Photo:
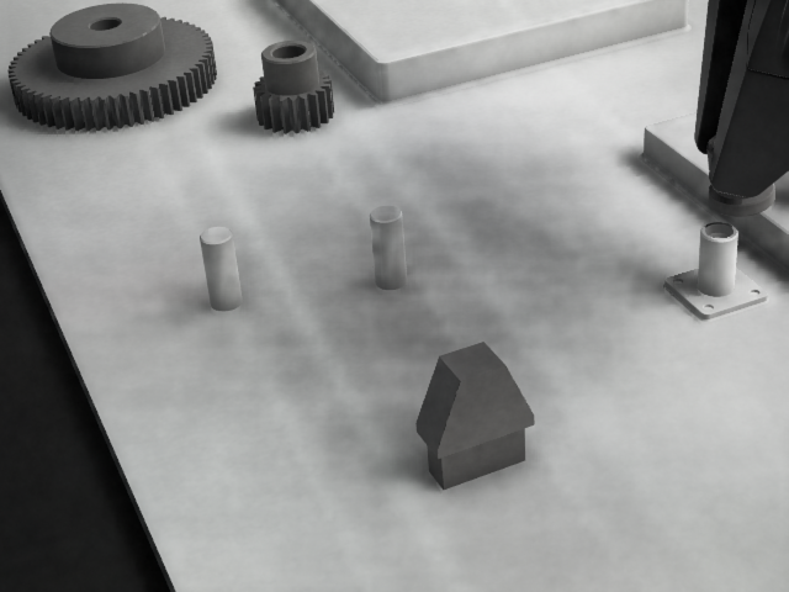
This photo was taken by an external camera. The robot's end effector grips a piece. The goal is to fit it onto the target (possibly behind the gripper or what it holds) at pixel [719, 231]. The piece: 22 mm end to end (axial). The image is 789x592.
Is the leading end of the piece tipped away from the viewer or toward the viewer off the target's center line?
Away
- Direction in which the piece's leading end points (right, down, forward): [0.18, 0.81, 0.55]
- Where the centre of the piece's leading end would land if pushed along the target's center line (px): (740, 214)
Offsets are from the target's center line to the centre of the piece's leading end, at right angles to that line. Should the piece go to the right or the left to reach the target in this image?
The left
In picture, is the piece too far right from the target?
Yes
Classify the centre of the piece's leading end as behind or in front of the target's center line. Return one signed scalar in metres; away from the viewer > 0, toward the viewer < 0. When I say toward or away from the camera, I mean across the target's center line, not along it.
0.0079
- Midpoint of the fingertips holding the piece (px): (728, 174)
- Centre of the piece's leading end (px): (741, 200)
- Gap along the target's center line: 0.0037 m
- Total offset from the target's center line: 0.0091 m
